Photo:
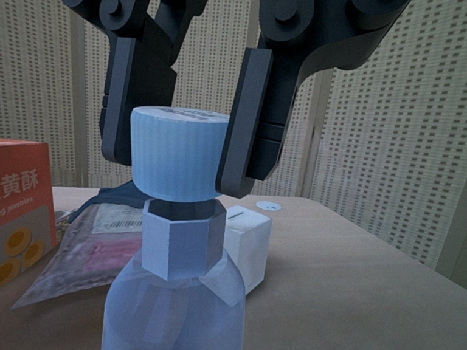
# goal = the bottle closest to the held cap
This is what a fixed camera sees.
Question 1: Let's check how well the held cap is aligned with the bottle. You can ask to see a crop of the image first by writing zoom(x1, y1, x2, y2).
zoom(100, 50, 300, 250)
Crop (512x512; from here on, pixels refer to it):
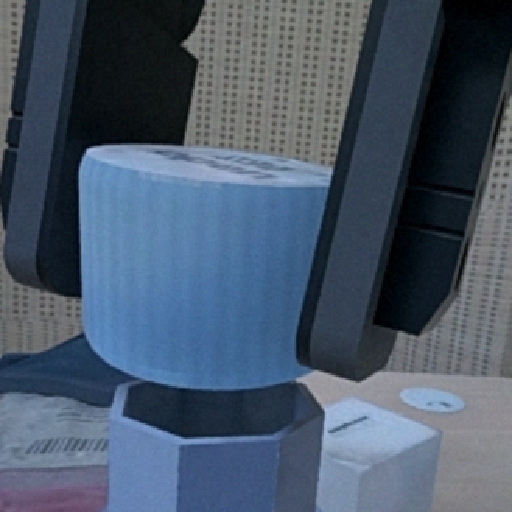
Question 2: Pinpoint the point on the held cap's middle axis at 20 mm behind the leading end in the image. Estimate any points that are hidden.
(227, 181)
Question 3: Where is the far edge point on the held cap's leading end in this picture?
(223, 287)
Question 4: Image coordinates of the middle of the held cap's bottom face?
(221, 328)
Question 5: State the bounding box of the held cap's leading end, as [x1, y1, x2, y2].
[85, 286, 343, 392]
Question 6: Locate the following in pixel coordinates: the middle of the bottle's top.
(220, 398)
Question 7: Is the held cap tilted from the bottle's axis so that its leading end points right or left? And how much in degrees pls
Right, 1°
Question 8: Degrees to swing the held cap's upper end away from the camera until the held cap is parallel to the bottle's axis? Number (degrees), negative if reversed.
10
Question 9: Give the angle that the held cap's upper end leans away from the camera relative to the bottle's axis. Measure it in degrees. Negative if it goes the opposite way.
-10
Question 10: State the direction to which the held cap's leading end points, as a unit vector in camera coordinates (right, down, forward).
[-0.12, 0.92, 0.38]
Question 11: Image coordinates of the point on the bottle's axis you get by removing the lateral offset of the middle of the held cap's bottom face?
(223, 335)
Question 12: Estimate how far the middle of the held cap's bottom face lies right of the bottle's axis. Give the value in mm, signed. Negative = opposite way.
-0.3
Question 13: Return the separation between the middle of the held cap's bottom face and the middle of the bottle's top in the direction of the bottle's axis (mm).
8.9 mm
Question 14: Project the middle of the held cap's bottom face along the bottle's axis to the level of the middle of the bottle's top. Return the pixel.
(218, 389)
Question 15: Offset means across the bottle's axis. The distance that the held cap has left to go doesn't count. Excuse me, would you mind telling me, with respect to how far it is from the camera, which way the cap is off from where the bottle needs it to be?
Too far from the camera
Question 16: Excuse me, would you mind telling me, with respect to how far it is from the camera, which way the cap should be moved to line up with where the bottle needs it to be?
Nearer the camera
